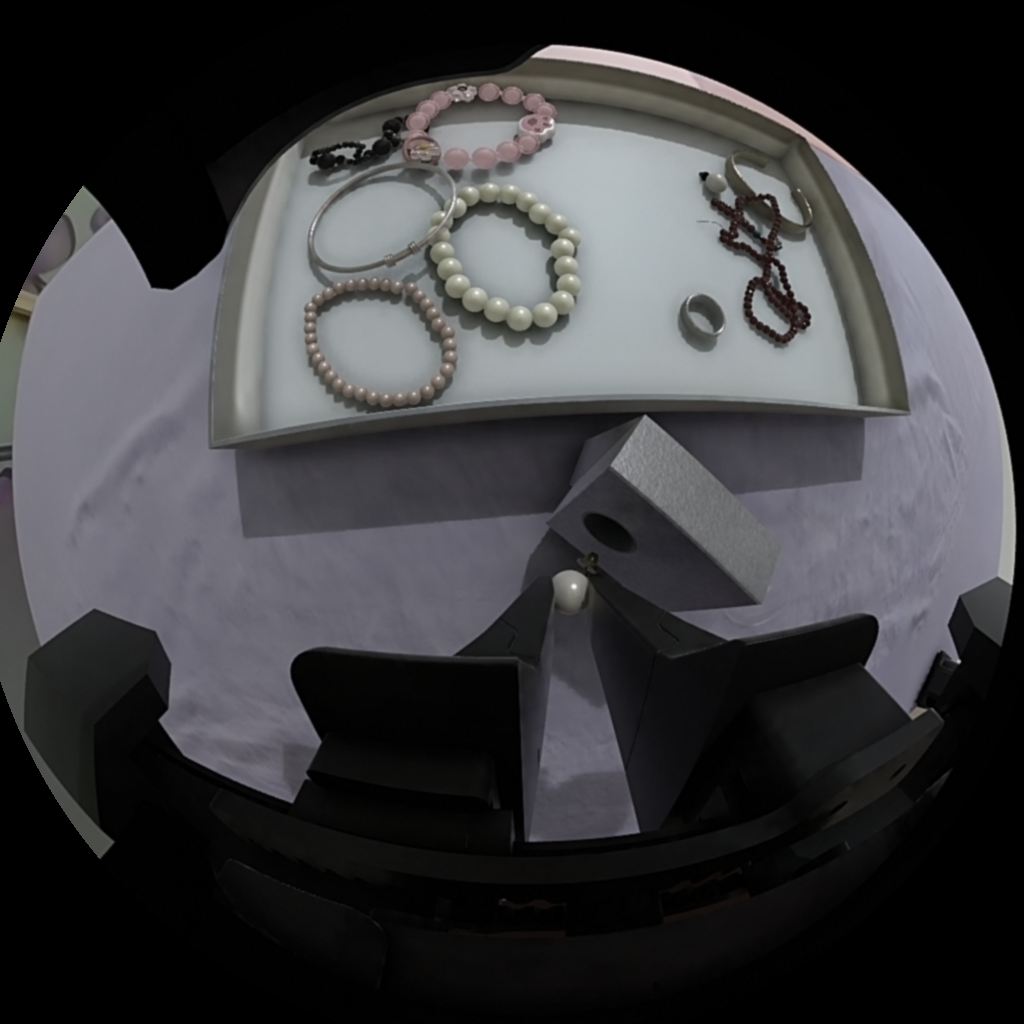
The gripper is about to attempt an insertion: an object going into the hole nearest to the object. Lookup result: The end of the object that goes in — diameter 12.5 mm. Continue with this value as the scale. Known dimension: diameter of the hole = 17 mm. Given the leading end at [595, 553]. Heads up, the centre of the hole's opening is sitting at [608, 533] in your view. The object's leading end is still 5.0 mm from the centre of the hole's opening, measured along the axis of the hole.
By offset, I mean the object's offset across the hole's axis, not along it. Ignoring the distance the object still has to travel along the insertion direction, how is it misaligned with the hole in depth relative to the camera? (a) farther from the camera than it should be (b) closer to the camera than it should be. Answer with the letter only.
a
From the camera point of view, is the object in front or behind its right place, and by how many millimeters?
Behind, 6.3 mm
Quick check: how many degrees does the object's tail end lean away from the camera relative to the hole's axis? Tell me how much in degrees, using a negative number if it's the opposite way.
7
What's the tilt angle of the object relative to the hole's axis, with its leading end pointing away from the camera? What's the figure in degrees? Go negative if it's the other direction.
-7
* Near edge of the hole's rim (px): [615, 521]
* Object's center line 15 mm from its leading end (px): [567, 595]
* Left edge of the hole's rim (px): [584, 517]
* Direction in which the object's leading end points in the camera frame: [0.58, -0.78, 0.22]
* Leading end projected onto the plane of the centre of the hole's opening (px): [604, 540]
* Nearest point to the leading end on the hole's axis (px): [599, 546]
